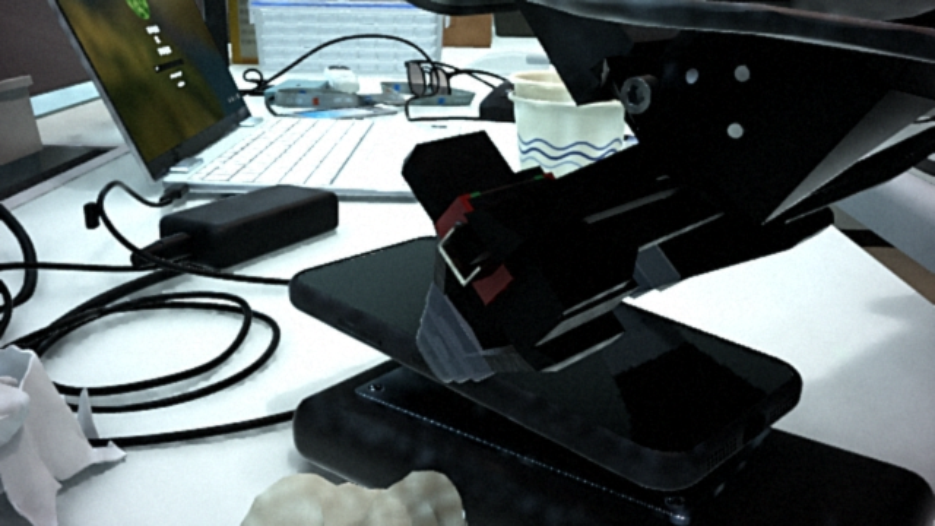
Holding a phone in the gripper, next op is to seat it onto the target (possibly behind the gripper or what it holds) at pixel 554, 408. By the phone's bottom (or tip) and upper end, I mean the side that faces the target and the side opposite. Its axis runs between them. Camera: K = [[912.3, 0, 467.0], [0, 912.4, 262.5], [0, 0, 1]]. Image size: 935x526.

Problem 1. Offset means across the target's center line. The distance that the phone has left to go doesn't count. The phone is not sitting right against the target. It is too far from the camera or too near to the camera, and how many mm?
Too far from the camera, by 16.3 mm.
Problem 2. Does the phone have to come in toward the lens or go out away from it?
in
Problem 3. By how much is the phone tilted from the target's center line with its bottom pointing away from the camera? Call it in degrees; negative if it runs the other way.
3
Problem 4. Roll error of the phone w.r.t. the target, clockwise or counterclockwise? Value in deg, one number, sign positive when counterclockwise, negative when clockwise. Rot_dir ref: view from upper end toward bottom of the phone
-6
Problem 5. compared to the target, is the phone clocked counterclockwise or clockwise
clockwise
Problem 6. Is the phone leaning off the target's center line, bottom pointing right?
No
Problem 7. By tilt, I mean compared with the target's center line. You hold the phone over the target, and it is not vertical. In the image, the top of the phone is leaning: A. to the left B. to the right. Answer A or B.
B
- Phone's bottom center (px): (521, 348)
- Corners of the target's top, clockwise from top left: (348, 390), (467, 333), (775, 427), (687, 521)
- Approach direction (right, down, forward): [-0.02, 0.95, 0.31]
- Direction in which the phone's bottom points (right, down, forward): [-0.05, 0.93, 0.35]
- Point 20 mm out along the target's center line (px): (557, 351)
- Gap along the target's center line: 13.2 mm
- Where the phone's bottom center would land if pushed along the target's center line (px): (520, 384)
